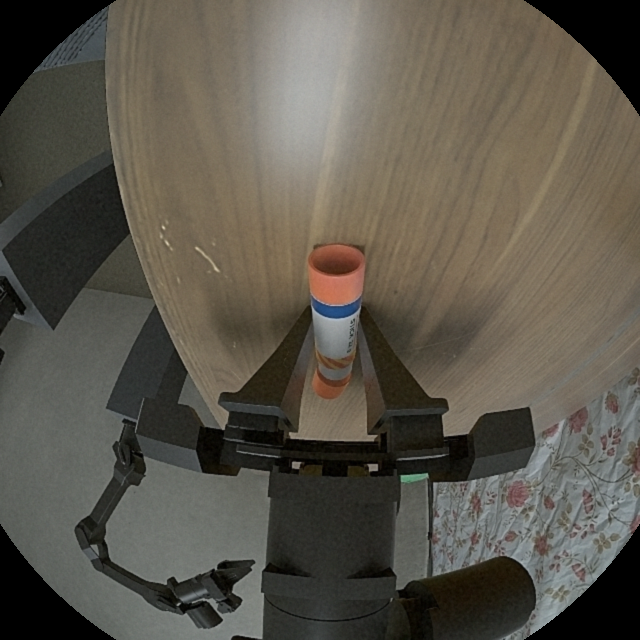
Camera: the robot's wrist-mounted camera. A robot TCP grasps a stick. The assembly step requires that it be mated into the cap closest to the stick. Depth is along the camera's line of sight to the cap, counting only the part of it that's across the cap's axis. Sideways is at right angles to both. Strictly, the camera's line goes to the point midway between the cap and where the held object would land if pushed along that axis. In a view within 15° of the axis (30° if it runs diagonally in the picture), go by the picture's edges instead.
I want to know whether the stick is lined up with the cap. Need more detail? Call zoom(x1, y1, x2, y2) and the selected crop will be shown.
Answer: zoom(280, 270, 410, 400)
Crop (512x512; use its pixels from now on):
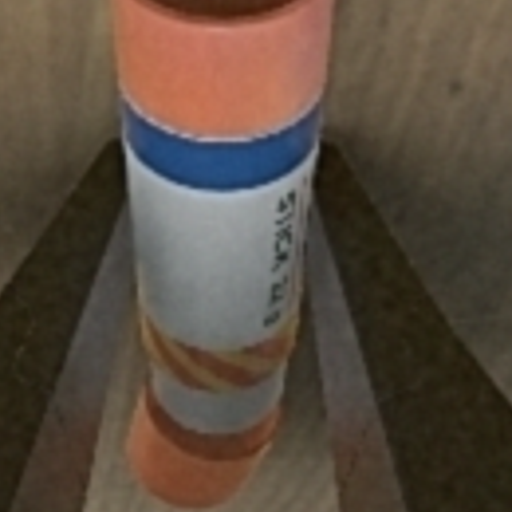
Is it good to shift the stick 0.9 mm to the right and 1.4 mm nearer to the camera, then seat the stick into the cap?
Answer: Not yet. Tilt the stick's back end 11° to the right and 5° further from the camera, pivoting on its leading end. Then make that move, and guide it straight in.
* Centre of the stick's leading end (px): (218, 377)
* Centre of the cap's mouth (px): (214, 397)
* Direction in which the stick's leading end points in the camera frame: [0.04, 0.65, 0.76]
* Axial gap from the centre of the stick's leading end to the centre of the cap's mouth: 5.0 mm
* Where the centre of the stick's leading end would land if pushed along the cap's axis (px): (212, 389)
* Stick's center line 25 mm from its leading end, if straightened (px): (249, 302)
